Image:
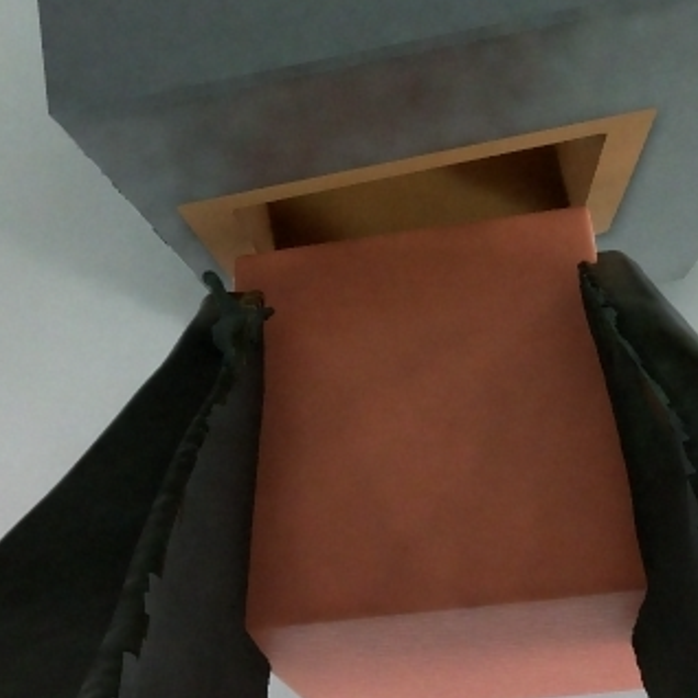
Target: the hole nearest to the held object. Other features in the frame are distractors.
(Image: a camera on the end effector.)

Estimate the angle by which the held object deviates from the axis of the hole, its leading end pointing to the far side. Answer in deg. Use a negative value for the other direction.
+17
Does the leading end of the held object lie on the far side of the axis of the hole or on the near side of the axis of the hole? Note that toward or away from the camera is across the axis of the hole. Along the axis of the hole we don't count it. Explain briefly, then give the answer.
Leading end at (440, 311), hole at (425, 221)
Gap along the axis ≈ 9.2 mm
Pushed straight in, it lands at (422, 228)
Its miss has a component of 6.3 px to the far side
Scale that way ≈ 2.4 px/mm
Offset = 6.3 / 2.4 = 2.6 mm
Final answer: far side
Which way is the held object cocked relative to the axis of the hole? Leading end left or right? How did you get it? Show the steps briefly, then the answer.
Leading end at (440, 311)
30 mm back along its center line: (460, 608)
If it were straight, that would be at (505, 614)
The difference has a component of 41.0 px left
At about 10.64 px/mm, that's 41.0 / 10.64 = 3.9 mm
Its tail end leans asin(3.9 / 30) = 7° that way, so its leading end points right
Final answer: right
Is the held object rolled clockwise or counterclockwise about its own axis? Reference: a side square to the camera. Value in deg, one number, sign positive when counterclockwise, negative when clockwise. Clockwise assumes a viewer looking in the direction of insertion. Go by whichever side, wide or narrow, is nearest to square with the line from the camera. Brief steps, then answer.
Across its leading end, its midline runs from (283, 332) to (603, 288)
Square to the camera, that would run from (277, 321) to (603, 300)
So it's rolled about 9° counterclockwise
Final answer: +9
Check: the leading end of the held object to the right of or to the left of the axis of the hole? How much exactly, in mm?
left, 0.4 mm
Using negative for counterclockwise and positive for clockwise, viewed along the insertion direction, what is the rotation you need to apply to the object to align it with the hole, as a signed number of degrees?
+7°
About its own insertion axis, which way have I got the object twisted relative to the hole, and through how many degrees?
Counterclockwise, through 7 degrees.
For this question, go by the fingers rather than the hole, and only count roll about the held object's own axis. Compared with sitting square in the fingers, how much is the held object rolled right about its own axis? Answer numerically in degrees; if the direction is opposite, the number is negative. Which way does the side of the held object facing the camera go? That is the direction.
-7
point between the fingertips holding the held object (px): (425, 343)
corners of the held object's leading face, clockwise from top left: (232, 253), (588, 201), (616, 359), (324, 397)
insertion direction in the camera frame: [-0.20, -0.90, 0.38]
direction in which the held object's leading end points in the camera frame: [-0.04, -0.77, 0.63]
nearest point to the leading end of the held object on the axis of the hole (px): (443, 305)
